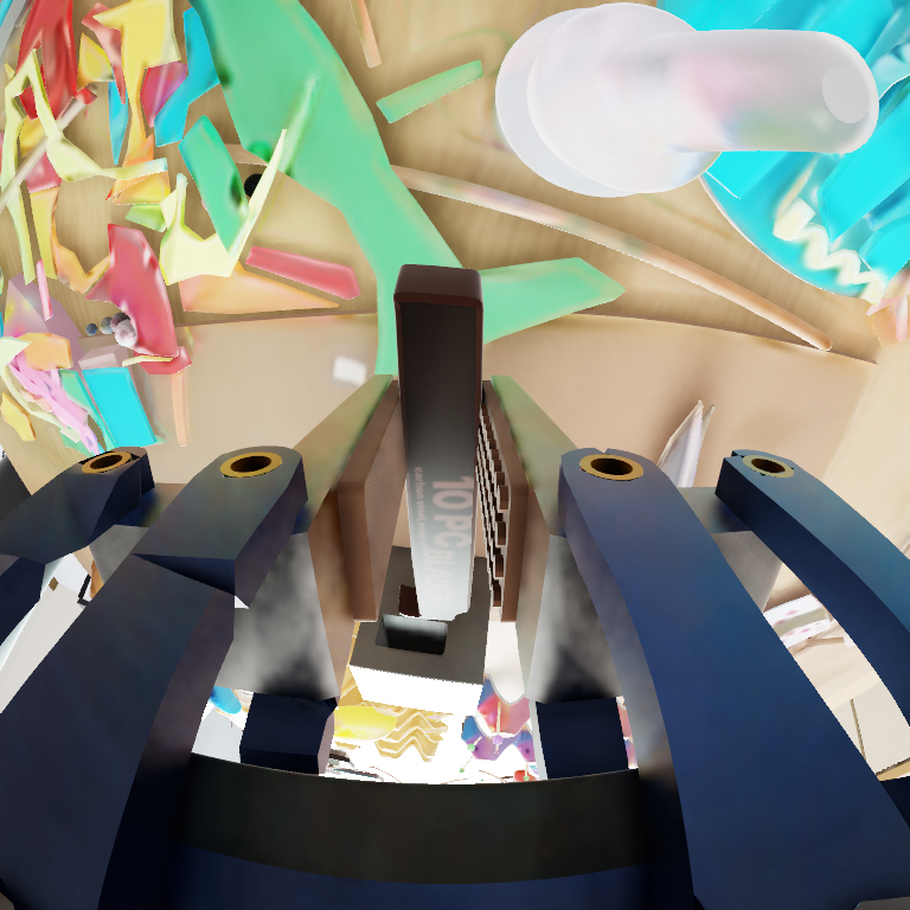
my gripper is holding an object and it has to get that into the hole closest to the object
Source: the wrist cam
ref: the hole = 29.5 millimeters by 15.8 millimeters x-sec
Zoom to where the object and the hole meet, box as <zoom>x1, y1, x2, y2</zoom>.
<zoom>260, 360, 620, 720</zoom>
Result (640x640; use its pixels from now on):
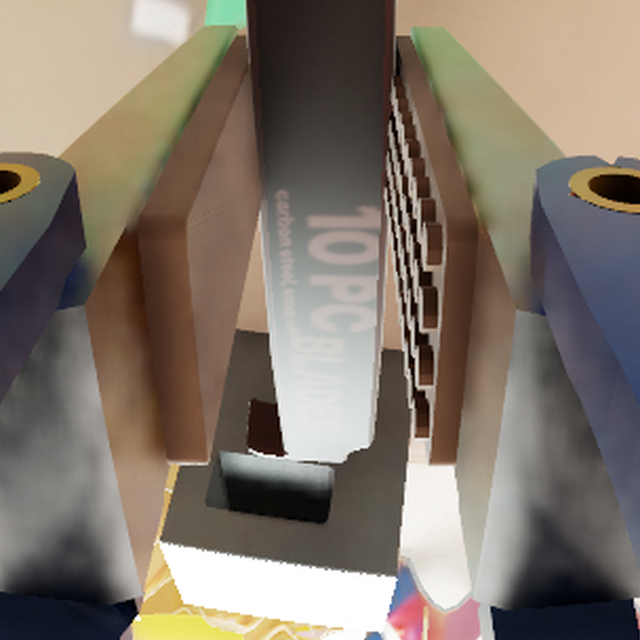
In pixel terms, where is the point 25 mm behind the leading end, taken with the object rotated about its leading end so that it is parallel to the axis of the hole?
(311, 374)
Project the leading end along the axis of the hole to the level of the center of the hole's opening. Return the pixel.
(311, 486)
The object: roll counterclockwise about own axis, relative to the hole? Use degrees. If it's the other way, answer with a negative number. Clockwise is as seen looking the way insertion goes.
7
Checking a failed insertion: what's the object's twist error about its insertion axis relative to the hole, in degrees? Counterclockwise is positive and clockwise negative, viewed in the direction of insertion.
7°
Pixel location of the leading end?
(311, 438)
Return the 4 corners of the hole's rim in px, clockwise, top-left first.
(217, 450), (336, 467), (327, 525), (203, 506)
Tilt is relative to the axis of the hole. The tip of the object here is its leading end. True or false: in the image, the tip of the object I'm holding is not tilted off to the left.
True
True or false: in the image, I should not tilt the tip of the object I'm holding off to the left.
False
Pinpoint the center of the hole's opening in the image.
(270, 487)
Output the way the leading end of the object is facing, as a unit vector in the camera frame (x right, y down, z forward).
[-0.02, 0.66, 0.75]
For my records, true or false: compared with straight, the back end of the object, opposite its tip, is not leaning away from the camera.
True
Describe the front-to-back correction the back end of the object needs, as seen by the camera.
Leaning away from the camera
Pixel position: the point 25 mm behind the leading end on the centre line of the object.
(309, 387)
